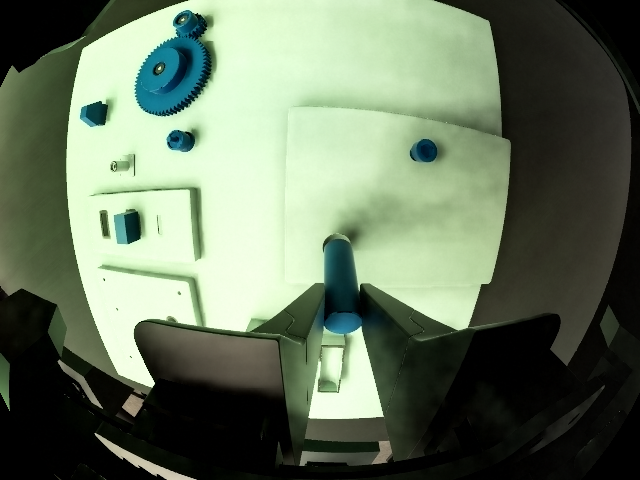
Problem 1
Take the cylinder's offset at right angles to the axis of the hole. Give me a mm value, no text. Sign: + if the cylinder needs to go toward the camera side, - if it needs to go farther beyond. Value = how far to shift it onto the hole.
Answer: -1.0
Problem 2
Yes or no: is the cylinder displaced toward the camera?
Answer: Yes
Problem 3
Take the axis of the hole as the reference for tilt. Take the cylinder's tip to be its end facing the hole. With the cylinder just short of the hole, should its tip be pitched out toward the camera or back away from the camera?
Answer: Back away from the camera
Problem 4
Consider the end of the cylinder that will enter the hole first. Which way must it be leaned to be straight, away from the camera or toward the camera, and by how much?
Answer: Away from the camera, 19°
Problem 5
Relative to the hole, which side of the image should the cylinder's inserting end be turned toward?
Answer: Left
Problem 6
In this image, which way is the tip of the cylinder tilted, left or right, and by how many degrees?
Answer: Right, 5 degrees
